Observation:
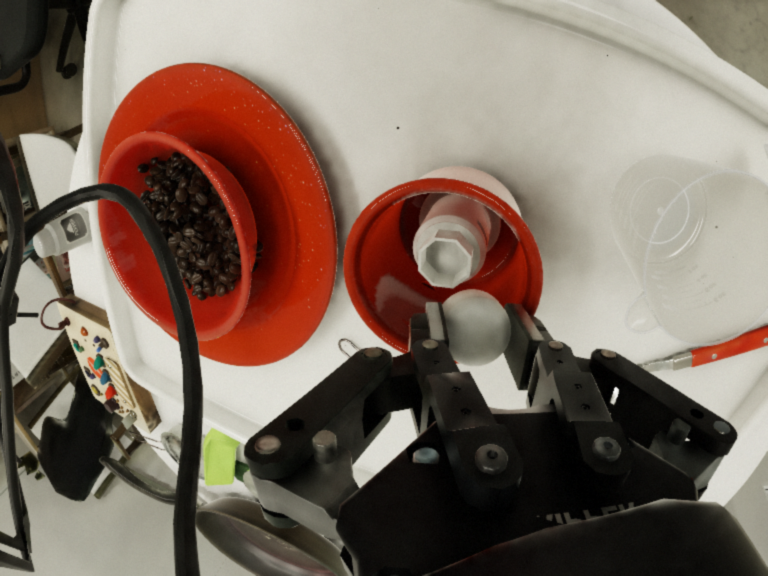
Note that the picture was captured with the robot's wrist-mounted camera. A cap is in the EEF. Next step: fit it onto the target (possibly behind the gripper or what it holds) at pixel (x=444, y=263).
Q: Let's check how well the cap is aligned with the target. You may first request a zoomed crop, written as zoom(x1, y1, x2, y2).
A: zoom(360, 190, 580, 410)
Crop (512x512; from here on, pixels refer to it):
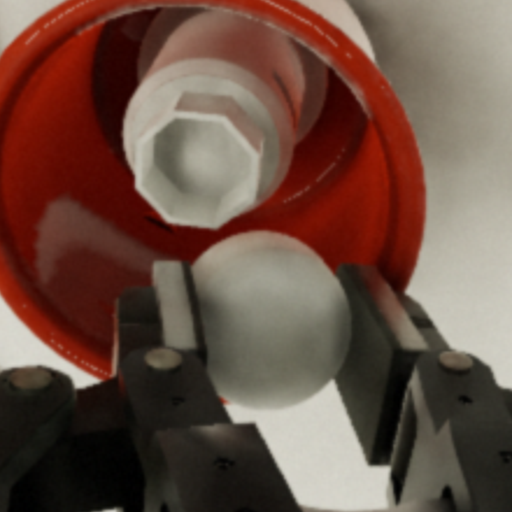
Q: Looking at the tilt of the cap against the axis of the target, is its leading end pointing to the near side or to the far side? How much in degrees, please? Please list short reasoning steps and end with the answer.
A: Leading end at (258, 314)
10 mm back along its center line: (267, 326)
If it were straight, that would be at (253, 343)
The difference has a component of 17.9 px to the near side
At about 4.65 px/mm, that's 17.9 / 4.65 = 3.8 mm
Its rear end leans asin(3.8 / 10) = 22° that way, so its leading end points to the far side
=> 22° to the far side
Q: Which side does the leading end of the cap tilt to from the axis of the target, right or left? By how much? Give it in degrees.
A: 10° left
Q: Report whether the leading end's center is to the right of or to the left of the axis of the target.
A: right
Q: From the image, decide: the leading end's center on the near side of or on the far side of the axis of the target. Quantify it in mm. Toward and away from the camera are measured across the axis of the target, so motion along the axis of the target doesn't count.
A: 17.6 mm to the far side
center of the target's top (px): (196, 171)
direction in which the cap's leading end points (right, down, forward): [0.05, -0.11, 0.99]
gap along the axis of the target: 17.5 mm
